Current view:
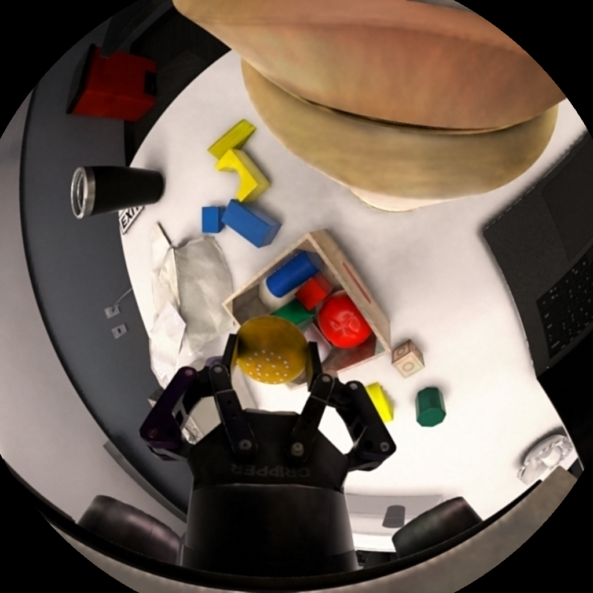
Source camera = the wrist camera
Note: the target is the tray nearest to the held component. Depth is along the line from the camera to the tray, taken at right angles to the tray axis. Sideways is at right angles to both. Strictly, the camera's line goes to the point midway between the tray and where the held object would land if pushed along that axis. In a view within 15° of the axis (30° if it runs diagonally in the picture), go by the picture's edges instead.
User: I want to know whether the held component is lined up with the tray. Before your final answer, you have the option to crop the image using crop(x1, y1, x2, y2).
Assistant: crop(120, 170, 390, 440)
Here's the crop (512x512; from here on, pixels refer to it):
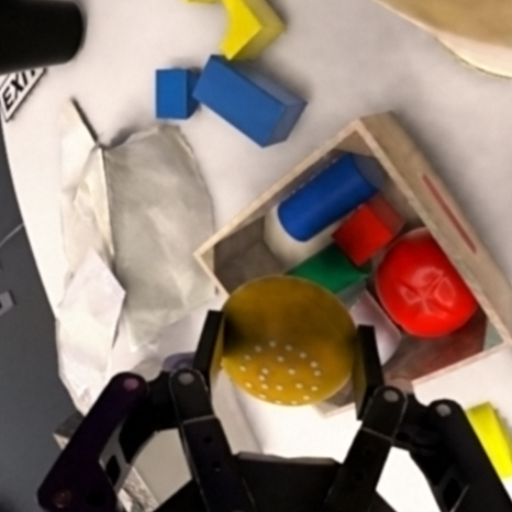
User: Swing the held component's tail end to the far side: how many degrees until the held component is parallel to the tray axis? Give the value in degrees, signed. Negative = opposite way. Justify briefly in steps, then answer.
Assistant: Leading end at (287, 337)
20 mm back along its center line: (278, 363)
If it were straight, that would be at (267, 361)
The difference has a component of 5.0 px to the near side
At about 1.61 px/mm, that's 5.0 / 1.61 = 3.1 mm
Its tail end leans asin(3.1 / 20) = 9° that way, so its leading end points to the far side
Answer: 9
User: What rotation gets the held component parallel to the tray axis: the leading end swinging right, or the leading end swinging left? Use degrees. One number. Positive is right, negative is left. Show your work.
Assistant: Leading end at (287, 337)
20 mm back along its center line: (278, 363)
If it were straight, that would be at (267, 361)
The difference has a component of 9.6 px right
At about 2.37 px/mm, that's 9.6 / 2.37 = 4.1 mm
Its tail end leans asin(4.1 / 20) = 12° that way, so its leading end points left
Answer: 12
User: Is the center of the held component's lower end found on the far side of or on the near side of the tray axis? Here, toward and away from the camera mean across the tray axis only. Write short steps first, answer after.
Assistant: Leading end at (287, 337), tray at (338, 297)
Gap along the axis ≈ 35.7 mm
Pushed straight in, it lands at (317, 302)
Its miss has a component of 17.5 px to the far side
Scale that way ≈ 1.57 px/mm
Offset = 17.5 / 1.57 = 11.1 mm
Answer: far side
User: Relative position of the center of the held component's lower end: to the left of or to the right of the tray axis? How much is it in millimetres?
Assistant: 6.7 mm left
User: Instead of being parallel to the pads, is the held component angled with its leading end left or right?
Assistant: right
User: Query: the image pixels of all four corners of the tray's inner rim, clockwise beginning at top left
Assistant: (200, 255), (358, 127), (503, 341), (323, 414)
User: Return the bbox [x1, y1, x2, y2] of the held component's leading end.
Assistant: [220, 273, 358, 392]
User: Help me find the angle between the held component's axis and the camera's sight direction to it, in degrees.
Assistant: 35
